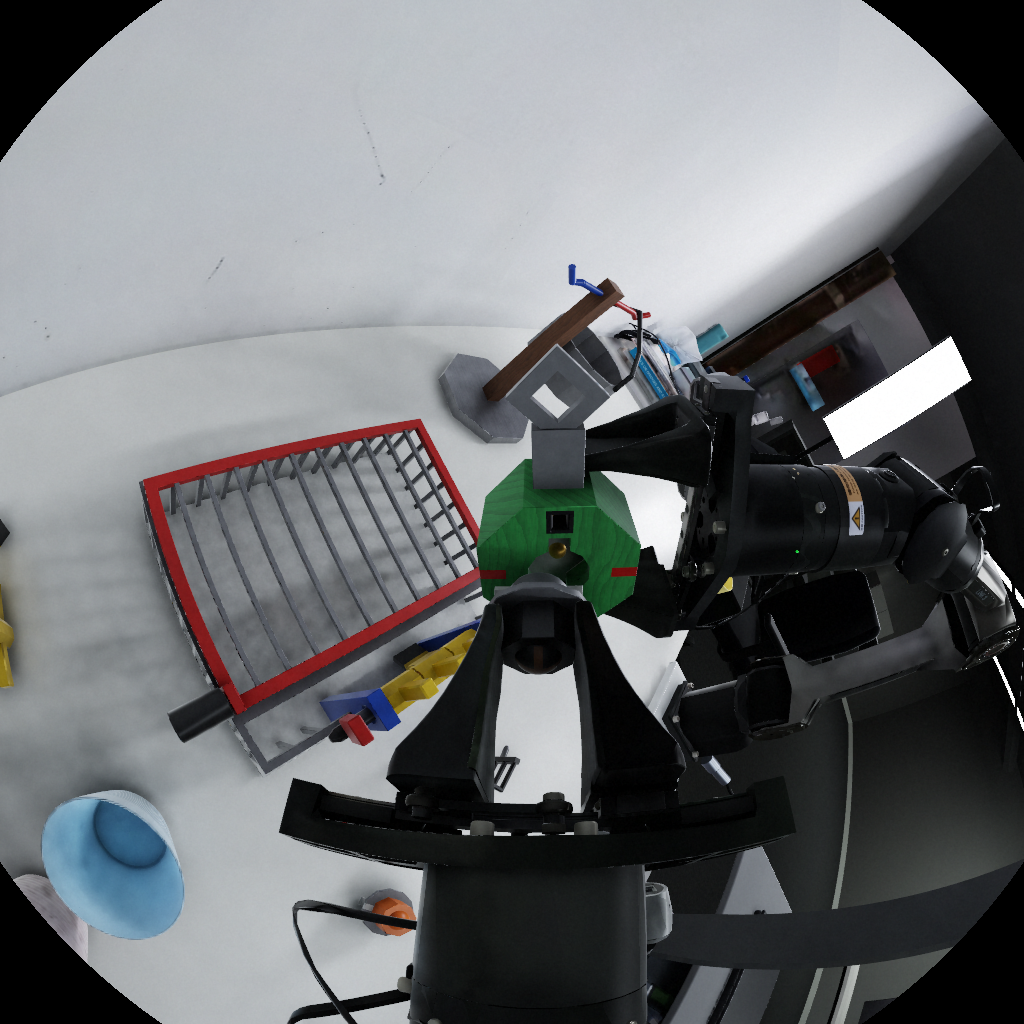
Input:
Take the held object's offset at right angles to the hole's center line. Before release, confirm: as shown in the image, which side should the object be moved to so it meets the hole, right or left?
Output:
Right
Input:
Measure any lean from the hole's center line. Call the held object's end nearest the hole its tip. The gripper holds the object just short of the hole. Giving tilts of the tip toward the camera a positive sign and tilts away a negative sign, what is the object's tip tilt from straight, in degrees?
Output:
+5.6°
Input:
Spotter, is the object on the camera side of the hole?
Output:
No
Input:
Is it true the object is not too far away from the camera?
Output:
No
